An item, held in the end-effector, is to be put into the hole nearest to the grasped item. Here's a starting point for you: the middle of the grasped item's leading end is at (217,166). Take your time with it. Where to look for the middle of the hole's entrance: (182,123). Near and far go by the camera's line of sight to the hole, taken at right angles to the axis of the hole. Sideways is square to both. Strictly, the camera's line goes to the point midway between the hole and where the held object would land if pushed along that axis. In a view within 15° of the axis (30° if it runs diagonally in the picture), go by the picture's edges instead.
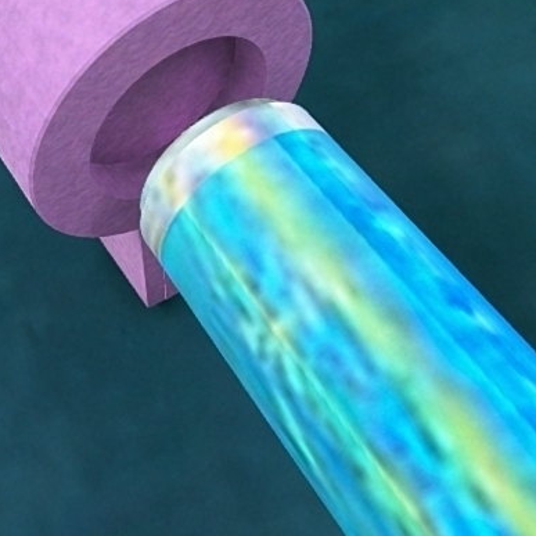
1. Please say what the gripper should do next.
Swing the item's tail end 3.3 deg to the far side, pivoting on its leading end. Then guide it straight in.
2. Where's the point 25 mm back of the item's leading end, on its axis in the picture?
(281,246)
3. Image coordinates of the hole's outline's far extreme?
(213,160)
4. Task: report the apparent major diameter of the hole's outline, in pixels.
213
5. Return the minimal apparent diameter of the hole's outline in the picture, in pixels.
111
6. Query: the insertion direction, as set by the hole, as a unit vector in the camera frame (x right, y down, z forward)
[-0.57, -0.69, 0.45]
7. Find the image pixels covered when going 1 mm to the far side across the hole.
2.2
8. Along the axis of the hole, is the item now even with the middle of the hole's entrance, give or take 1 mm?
no
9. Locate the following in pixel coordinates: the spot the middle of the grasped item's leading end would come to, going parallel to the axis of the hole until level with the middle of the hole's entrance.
(180,124)
